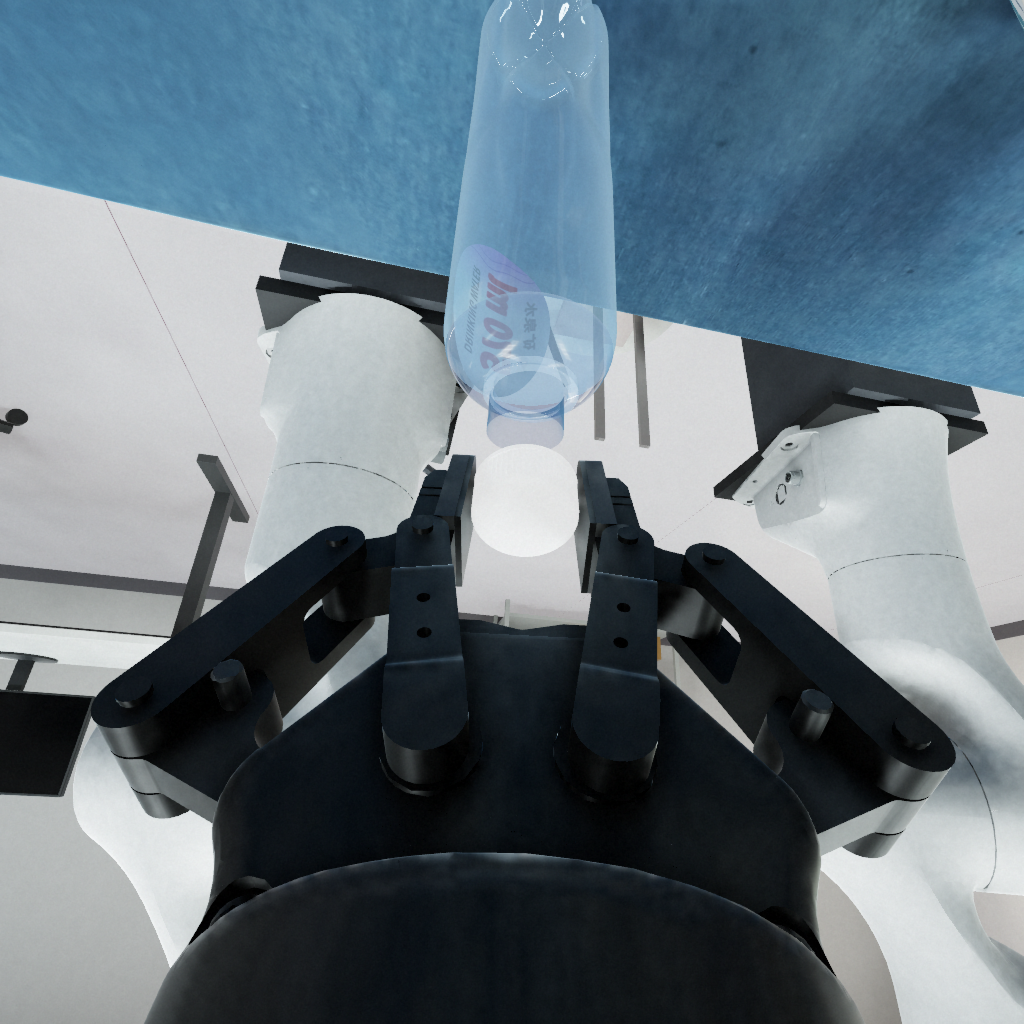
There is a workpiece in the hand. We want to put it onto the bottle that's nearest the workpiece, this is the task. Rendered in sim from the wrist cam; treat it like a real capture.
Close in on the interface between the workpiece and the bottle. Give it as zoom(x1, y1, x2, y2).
zoom(400, 290, 720, 610)
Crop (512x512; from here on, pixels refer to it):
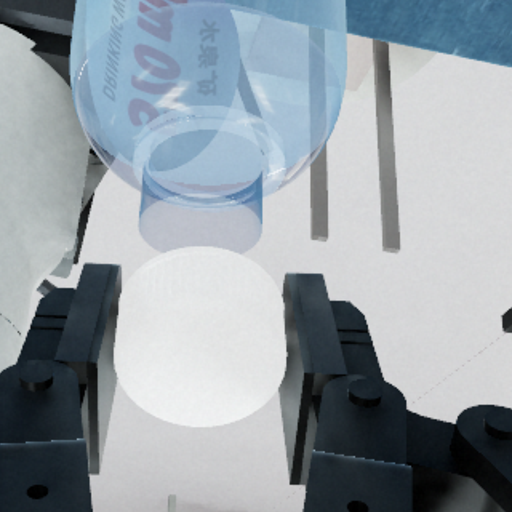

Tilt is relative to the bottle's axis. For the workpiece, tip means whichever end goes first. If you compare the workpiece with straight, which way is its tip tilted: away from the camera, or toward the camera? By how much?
Away from the camera, 26 degrees

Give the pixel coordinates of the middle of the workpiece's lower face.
(200,317)

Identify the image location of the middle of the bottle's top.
(209,169)

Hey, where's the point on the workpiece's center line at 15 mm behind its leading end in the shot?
(199,367)

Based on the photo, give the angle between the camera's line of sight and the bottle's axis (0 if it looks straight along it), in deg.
53 degrees

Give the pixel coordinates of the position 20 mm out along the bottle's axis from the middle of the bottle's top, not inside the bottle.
(205,252)

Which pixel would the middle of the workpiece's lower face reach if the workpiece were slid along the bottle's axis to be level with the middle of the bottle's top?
(207,171)

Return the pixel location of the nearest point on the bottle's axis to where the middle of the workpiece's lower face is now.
(202,316)
